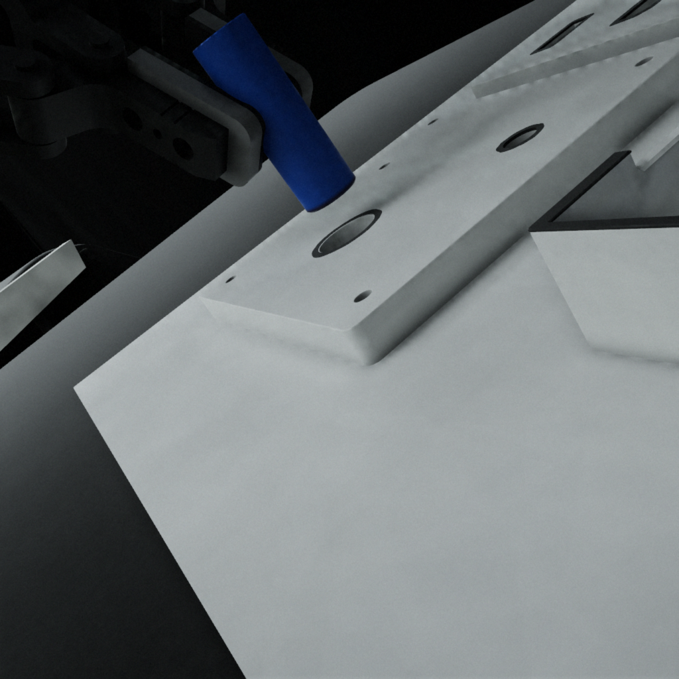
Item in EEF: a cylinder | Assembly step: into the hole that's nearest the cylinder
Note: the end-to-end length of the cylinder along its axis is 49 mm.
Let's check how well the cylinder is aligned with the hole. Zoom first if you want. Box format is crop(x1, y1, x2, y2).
crop(150, 0, 490, 340)
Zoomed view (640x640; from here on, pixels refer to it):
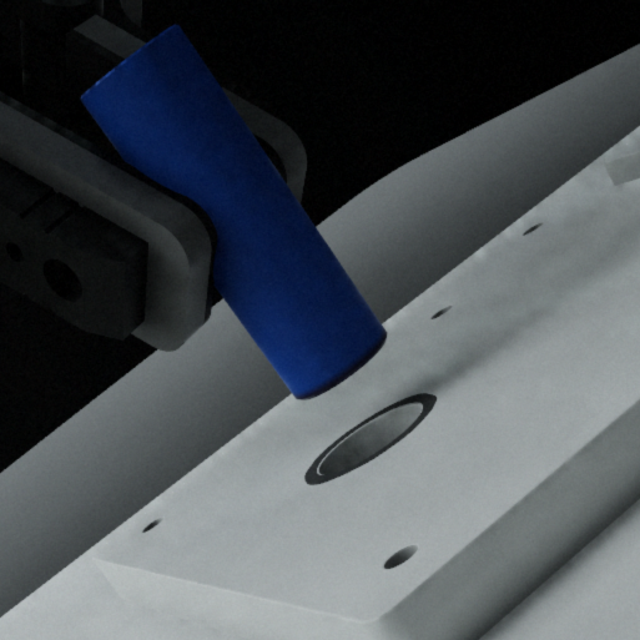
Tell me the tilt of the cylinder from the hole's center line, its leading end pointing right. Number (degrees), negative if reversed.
2.7
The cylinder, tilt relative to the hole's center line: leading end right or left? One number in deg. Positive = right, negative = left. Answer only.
2.7
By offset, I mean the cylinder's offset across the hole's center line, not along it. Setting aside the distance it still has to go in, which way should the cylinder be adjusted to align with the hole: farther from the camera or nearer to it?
Nearer
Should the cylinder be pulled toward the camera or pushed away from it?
pulled
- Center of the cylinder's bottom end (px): (342, 367)
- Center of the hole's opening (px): (369, 438)
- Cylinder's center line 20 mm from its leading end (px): (260, 249)
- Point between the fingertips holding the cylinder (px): (199, 224)
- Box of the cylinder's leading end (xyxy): [297, 333, 389, 402]
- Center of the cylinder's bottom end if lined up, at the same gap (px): (335, 384)
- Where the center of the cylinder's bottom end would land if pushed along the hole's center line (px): (375, 420)
